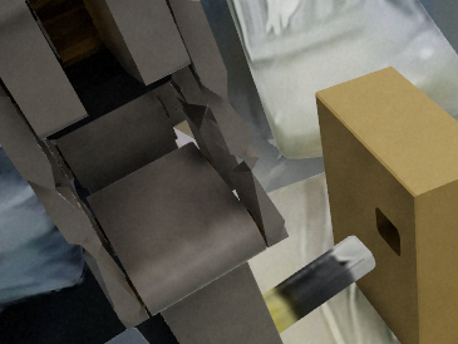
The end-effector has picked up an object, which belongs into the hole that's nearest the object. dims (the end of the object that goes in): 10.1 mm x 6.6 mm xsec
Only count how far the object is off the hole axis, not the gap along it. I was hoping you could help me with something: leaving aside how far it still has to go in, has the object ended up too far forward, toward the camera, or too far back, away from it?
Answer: forward
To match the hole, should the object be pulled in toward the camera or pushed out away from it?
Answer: Pushed out
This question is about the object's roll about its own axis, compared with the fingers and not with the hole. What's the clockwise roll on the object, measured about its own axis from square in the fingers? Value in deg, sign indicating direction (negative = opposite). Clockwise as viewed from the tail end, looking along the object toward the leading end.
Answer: 0
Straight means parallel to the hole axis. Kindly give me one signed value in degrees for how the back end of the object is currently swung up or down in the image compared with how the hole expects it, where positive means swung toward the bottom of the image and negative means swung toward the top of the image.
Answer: +12°
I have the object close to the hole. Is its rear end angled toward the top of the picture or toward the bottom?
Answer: Bottom
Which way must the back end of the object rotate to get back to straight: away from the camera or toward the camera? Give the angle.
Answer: Toward the camera, 7°
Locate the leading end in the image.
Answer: (366, 249)
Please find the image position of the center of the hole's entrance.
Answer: (388, 231)
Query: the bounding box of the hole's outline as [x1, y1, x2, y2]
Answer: [375, 204, 401, 259]
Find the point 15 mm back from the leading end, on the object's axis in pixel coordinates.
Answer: (318, 281)
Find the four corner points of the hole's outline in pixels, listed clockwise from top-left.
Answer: (375, 204), (399, 231), (401, 259), (377, 231)
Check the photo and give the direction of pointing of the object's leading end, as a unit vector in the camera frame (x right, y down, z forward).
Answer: [0.82, -0.55, 0.16]
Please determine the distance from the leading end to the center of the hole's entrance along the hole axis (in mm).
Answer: 8.5
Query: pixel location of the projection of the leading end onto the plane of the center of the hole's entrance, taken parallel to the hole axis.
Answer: (394, 237)
